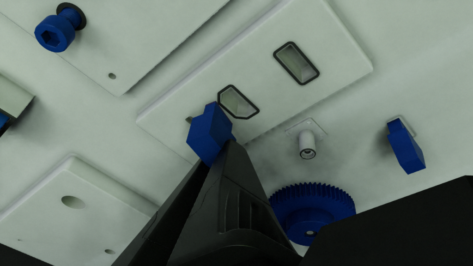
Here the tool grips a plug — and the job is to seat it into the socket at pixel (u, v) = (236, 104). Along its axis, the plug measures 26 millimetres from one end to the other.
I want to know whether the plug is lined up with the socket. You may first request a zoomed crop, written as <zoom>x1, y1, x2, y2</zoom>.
<zoom>170, 60, 290, 180</zoom>
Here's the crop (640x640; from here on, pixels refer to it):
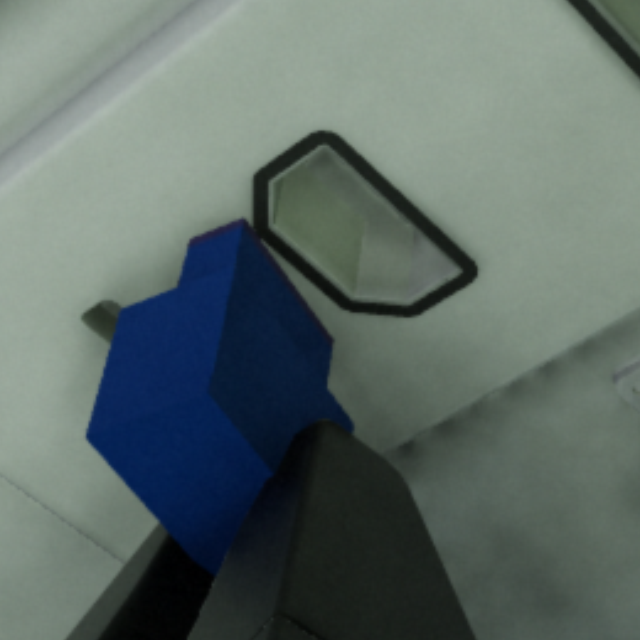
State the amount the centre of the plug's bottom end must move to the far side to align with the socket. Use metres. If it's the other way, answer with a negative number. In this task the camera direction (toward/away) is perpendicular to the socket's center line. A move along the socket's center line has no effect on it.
-0.0044
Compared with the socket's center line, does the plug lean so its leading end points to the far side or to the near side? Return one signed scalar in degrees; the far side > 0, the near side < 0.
1
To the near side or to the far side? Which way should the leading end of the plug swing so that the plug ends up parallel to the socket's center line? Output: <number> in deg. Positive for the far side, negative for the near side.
-1
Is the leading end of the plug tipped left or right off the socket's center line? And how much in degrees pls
0 degrees
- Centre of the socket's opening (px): [356, 237]
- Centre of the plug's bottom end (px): [254, 294]
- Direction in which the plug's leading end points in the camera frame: [0.09, -0.69, 0.72]
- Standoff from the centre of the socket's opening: 0.0055 m
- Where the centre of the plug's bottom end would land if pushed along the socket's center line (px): [261, 256]
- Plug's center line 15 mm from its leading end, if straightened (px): [232, 406]
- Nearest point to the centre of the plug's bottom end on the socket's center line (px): [351, 275]
